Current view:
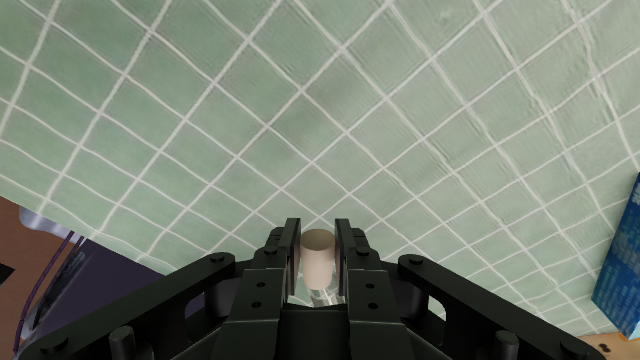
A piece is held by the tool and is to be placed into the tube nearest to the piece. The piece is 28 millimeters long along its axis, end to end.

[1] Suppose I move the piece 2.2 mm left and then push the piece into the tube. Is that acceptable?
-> Not yet. That move goes the wrong way. Tilt the piece's rear end 16° left and 7° closer to the camera, pivoting on its leading end. Shift the piece 2.2 mm right. Then push it straight in.

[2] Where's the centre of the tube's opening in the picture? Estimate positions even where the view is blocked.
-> x=322, y=282

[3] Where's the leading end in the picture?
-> x=317, y=280

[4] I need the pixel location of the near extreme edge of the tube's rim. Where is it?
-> x=327, y=295

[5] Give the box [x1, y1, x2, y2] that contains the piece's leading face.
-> [303, 270, 331, 290]

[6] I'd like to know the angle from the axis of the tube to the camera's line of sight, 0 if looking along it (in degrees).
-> 36°

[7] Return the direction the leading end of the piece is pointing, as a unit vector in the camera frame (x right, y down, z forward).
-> [-0.01, 0.90, 0.43]

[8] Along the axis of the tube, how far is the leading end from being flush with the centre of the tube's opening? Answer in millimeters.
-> 4.1 mm

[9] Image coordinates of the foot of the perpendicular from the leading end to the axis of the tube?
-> x=321, y=278

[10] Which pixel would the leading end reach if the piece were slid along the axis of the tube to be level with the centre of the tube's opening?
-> x=319, y=284
